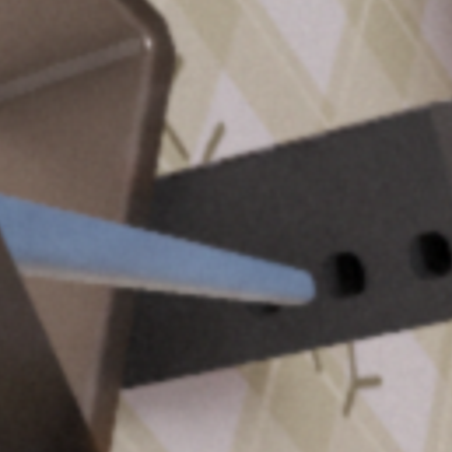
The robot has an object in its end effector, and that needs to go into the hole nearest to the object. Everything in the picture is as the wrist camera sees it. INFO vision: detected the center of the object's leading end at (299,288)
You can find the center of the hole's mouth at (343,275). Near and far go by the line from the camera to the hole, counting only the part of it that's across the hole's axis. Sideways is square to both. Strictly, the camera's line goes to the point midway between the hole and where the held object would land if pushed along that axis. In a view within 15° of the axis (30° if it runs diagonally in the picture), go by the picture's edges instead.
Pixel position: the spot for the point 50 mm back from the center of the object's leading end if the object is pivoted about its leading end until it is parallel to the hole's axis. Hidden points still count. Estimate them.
(127,371)

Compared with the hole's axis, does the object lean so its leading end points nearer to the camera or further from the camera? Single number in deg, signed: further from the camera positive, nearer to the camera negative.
16

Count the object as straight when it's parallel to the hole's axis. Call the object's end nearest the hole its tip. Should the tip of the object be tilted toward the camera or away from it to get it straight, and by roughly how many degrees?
Toward the camera, 16°

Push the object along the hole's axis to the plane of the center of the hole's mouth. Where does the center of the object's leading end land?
(359,259)

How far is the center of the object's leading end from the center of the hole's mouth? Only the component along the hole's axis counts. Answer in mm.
21.5 mm

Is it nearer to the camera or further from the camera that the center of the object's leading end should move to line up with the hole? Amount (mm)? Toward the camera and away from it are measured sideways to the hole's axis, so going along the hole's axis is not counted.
Further, 3.7 mm

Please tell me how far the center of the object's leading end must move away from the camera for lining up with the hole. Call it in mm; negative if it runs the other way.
3.7

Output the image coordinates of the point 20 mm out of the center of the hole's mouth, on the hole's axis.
(287,303)
